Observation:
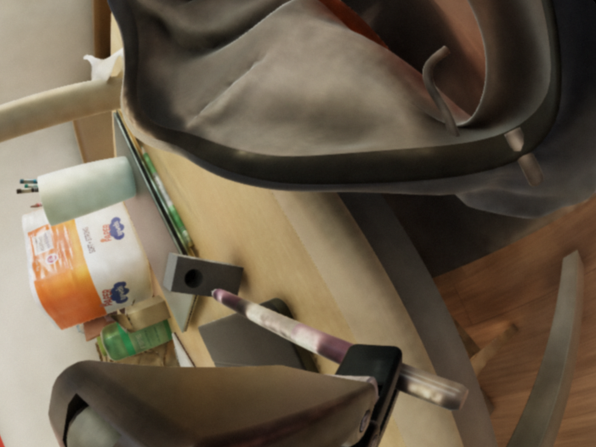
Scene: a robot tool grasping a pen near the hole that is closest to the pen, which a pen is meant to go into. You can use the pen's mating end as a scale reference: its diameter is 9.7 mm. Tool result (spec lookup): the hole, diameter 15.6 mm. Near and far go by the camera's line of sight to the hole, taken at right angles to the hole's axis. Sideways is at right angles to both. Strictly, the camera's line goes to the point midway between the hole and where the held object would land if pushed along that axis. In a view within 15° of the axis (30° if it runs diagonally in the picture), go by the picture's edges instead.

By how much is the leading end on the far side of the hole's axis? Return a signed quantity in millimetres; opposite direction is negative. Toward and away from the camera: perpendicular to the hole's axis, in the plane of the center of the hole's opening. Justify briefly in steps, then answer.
Leading end at (211, 291), hole at (193, 278)
Gap along the axis ≈ 18.4 mm
Pushed straight in, it lands at (202, 286)
Its miss has a component of 11.4 px further from the camera
Scale that way ≈ 1.12 px/mm
Offset = 11.4 / 1.12 = 10.2 mm
Answer: 10.2
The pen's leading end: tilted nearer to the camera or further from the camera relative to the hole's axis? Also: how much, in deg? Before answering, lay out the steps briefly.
If it were straight, the pen would be seen about 28° from end-on
It's seen about 29° from end-on
Its rear end leans 29 - 28 = 1° further from the camera, so its leading end points nearer to the camera
Answer: nearer, 1 deg
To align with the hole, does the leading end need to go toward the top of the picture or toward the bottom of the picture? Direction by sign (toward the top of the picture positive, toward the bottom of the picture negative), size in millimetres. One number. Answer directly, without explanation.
1.7
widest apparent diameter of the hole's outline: 19 px
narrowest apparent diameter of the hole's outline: 18 px
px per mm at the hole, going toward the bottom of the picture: 1.2
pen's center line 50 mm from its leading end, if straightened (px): (244, 309)
